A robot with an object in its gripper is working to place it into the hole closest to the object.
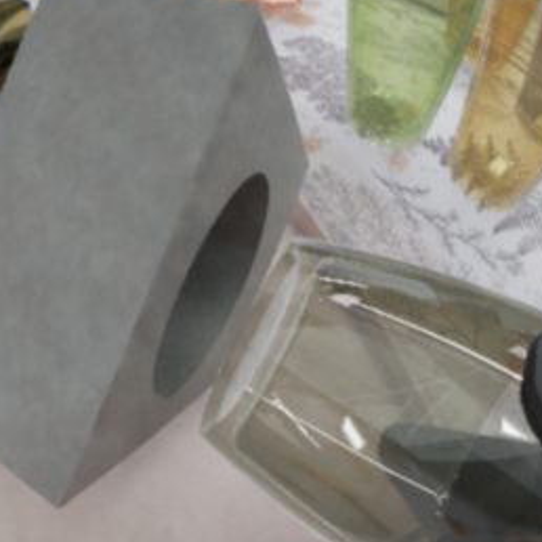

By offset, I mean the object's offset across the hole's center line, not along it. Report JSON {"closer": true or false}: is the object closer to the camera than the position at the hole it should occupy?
{"closer": true}
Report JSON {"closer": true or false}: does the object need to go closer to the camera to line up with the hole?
{"closer": false}
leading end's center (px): (253, 338)
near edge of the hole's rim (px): (188, 270)
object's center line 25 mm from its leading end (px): (344, 384)
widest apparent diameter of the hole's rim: 247 px
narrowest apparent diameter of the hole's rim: 57 px
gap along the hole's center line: 16.4 mm
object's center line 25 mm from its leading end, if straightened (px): (343, 384)
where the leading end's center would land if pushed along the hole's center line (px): (195, 310)
